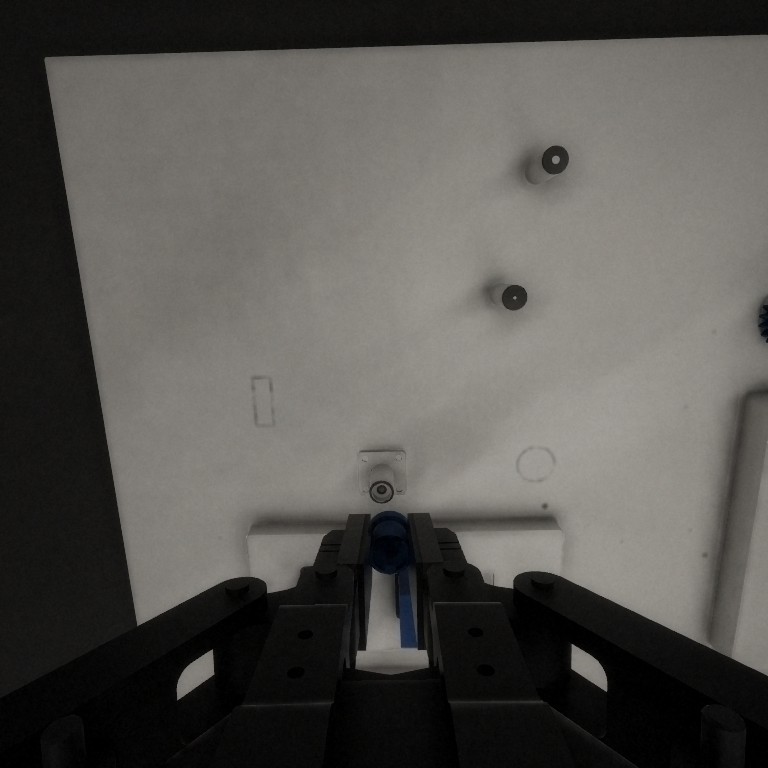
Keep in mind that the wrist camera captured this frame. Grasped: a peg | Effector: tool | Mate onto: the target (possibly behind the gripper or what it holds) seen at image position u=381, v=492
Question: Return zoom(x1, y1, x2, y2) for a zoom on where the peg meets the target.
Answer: zoom(300, 480, 440, 620)
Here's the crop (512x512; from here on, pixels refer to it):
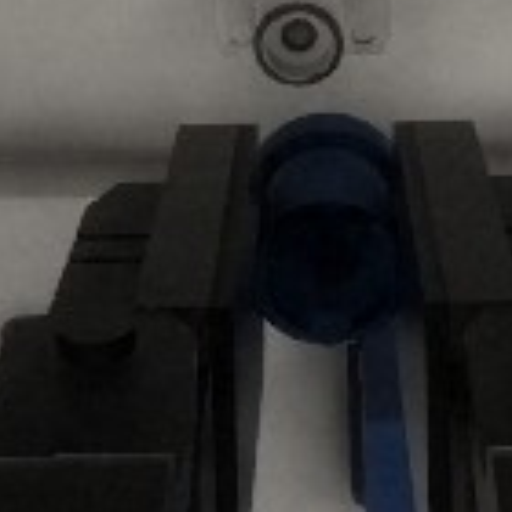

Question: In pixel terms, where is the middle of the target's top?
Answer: [298, 46]

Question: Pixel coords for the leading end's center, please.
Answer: [326, 182]

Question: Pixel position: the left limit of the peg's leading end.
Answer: [246, 181]

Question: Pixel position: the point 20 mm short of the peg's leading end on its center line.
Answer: [329, 312]

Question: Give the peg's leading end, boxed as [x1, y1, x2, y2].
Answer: [247, 109, 406, 253]

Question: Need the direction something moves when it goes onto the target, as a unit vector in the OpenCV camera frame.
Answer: [0.01, -0.23, 0.97]

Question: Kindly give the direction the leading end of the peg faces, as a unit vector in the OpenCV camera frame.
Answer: [0.00, -0.22, 0.98]

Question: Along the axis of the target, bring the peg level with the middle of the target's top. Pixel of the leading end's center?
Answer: [326, 142]

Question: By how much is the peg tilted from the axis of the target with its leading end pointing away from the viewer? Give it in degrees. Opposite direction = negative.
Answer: 1

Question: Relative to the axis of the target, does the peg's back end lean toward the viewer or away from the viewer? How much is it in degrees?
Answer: toward, 1°

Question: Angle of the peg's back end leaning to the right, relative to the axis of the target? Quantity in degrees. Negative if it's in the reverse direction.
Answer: 0

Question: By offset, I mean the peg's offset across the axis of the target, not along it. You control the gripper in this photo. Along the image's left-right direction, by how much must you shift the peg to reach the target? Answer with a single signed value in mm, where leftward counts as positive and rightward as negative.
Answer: +2.7 mm

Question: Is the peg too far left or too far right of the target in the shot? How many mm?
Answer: Right, 2.7 mm

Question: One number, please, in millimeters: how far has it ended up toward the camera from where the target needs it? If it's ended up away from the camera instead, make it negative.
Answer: -9.7 mm

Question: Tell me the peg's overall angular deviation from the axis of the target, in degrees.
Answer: 1°
